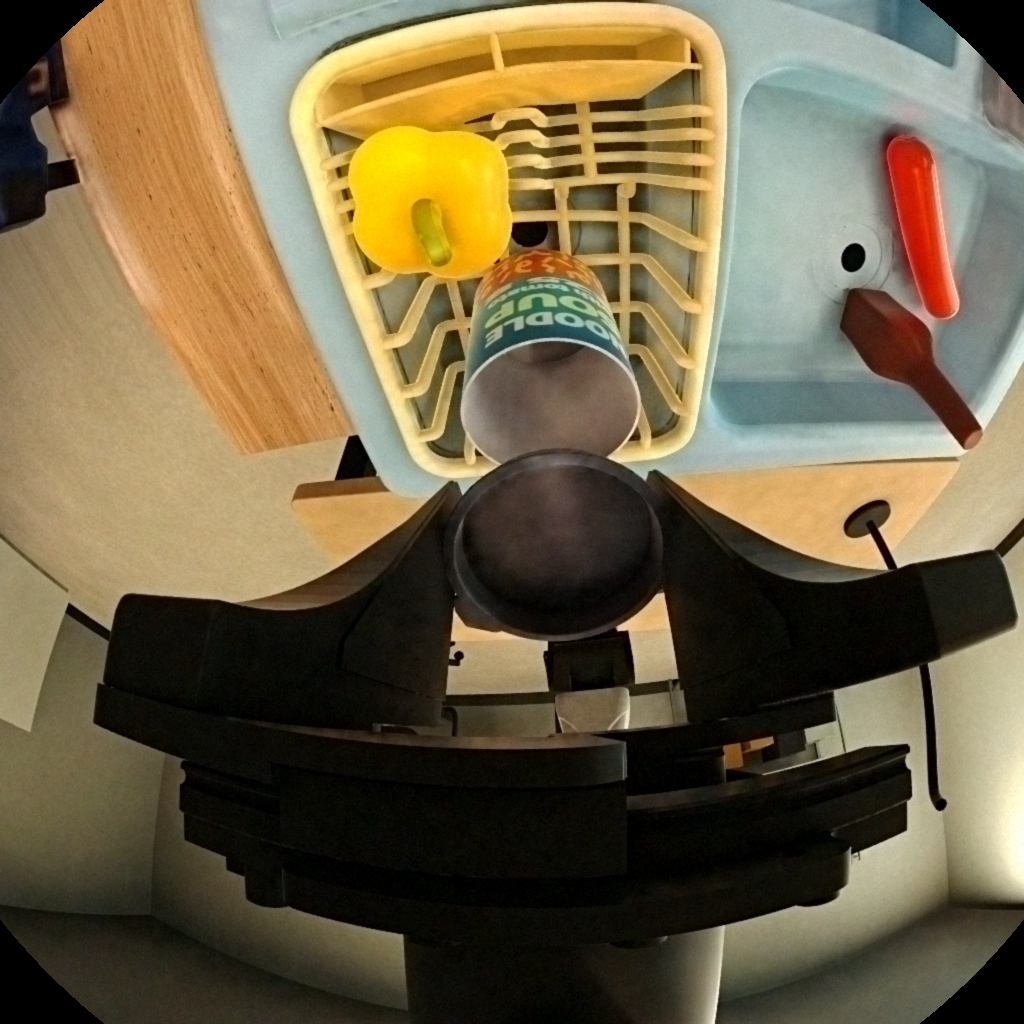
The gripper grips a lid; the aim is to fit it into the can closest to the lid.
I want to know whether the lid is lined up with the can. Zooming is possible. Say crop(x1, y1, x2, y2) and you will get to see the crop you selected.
crop(280, 240, 780, 740)
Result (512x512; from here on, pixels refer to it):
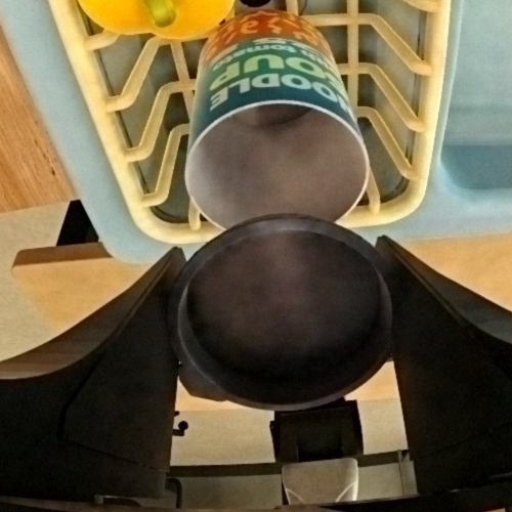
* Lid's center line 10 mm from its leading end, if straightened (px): (286, 334)
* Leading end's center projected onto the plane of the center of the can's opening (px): (275, 206)
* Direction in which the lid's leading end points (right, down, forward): [0.04, -0.51, 0.86]
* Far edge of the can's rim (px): (283, 239)
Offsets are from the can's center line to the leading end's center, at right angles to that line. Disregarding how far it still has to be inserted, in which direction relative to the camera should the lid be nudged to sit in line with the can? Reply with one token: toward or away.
toward
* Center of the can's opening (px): (278, 179)
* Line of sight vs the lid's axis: 34°
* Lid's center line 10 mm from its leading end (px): (285, 325)
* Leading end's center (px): (284, 305)
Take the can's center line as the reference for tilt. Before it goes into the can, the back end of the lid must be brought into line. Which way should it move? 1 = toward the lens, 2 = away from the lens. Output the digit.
2
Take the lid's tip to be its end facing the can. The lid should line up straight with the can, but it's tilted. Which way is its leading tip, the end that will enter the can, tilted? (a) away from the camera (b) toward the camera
a
